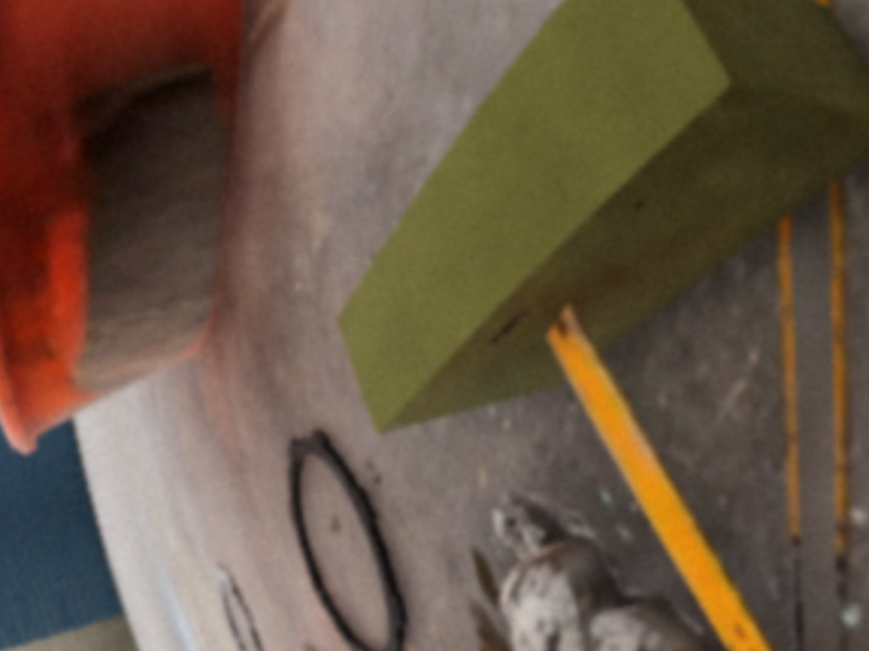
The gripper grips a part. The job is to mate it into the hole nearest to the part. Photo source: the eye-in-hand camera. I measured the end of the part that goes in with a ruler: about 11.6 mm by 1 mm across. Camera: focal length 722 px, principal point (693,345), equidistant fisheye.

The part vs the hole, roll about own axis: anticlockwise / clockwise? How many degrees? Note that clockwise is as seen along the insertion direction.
anticlockwise, 13°

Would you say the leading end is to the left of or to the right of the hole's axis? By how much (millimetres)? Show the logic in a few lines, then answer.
Leading end at (558,319), hole at (510,325)
Gap along the axis ≈ 2.6 mm
Pushed straight in, it lands at (551,305)
Its miss has a component of 46.1 px to the right
Scale that way ≈ 6.1 px/mm
Offset = 46.1 / 6.1 = 7.6 mm
So: right, 7.6 mm

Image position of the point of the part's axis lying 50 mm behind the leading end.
(716,591)

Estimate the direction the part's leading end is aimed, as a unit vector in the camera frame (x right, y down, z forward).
[-0.51, -0.85, 0.16]
